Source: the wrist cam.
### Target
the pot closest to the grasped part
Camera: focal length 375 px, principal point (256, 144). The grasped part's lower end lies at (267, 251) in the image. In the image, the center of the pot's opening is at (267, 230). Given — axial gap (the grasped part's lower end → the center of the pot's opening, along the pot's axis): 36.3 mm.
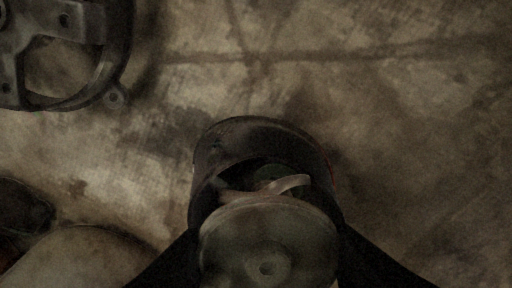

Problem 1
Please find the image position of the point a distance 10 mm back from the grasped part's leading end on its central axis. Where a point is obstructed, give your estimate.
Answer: (269, 275)
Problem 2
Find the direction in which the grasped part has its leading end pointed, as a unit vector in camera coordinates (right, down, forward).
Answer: [-0.03, -0.41, 0.91]
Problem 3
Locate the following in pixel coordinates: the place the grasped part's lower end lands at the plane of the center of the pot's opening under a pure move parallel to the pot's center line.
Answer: (283, 186)
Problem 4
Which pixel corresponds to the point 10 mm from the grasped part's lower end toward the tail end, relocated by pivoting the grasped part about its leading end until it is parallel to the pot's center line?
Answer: (261, 276)
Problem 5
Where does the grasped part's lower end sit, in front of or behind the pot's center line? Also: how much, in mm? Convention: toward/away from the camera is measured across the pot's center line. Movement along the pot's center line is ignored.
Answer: In front, 24.4 mm
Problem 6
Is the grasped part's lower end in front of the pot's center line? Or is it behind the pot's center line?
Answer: In front
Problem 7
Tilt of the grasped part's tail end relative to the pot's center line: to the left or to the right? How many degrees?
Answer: Right, 13°
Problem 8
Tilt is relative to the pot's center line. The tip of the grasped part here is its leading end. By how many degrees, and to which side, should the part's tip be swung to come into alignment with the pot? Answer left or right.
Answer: 13 degrees, right
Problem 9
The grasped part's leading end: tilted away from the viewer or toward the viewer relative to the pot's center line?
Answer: Away
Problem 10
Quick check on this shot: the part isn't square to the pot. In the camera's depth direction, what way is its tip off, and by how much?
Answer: Away from the camera, 6°
